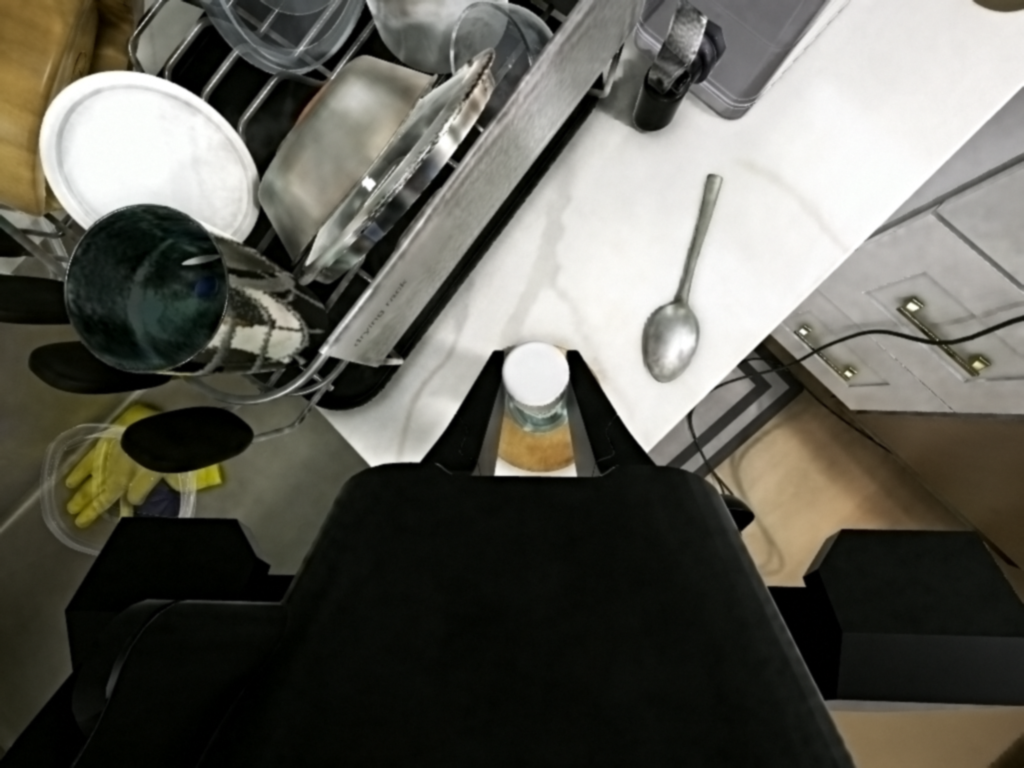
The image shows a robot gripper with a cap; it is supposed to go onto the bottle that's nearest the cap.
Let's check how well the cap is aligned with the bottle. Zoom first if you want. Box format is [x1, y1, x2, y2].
[470, 320, 580, 430]
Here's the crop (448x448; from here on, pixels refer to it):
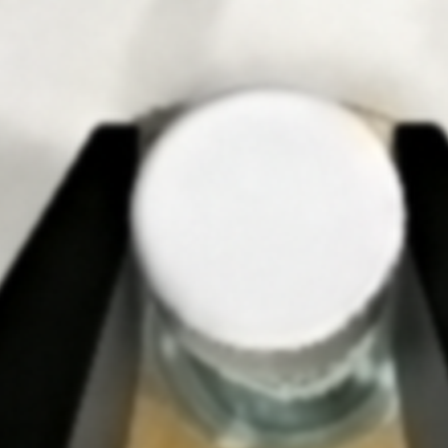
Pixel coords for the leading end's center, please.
(269, 258)
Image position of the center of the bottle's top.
(283, 313)
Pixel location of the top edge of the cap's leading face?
(269, 137)
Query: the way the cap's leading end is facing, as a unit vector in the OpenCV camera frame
[0.07, 0.17, 0.98]
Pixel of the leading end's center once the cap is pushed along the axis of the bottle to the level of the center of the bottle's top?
(272, 266)
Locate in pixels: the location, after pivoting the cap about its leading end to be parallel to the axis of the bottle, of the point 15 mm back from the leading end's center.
(266, 250)
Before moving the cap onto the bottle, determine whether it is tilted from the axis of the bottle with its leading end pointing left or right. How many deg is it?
0°
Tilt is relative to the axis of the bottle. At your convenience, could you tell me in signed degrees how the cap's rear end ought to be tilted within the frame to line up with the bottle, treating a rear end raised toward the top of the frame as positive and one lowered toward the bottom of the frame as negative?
-7°
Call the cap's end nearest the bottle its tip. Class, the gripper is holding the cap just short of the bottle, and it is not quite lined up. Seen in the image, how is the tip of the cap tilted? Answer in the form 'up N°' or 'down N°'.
down 7°
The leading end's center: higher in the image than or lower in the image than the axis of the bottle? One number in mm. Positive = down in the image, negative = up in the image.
-5
